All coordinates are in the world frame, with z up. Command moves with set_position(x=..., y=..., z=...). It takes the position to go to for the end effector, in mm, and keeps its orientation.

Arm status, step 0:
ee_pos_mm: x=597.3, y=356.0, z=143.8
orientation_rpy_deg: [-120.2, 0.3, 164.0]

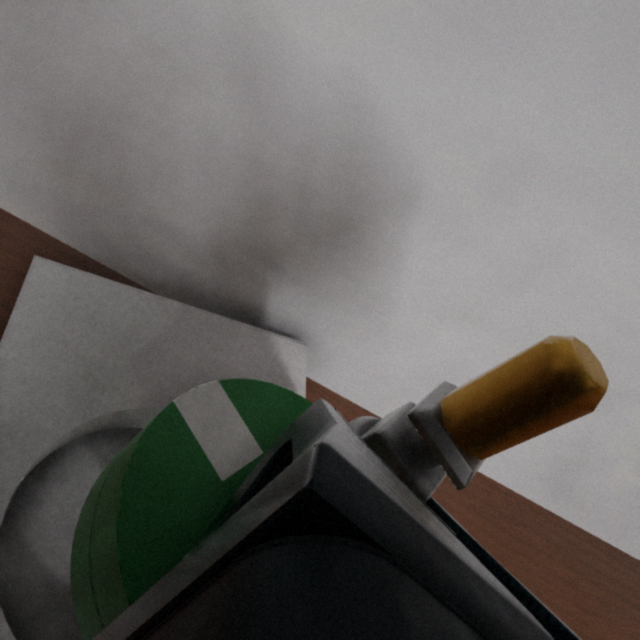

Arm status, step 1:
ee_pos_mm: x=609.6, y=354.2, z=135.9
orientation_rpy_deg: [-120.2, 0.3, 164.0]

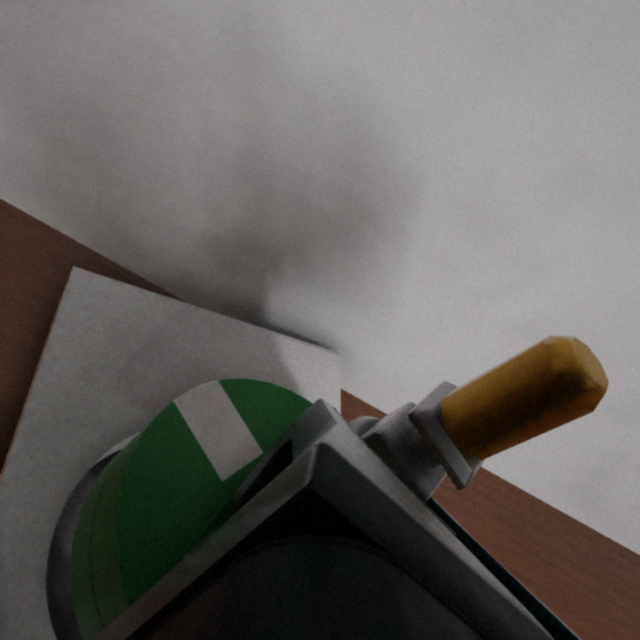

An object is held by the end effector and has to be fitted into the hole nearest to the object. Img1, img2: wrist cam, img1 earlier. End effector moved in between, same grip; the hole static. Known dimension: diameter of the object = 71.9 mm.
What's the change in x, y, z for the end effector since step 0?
x=12.3, y=-1.8, z=-7.9

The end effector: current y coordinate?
354.2
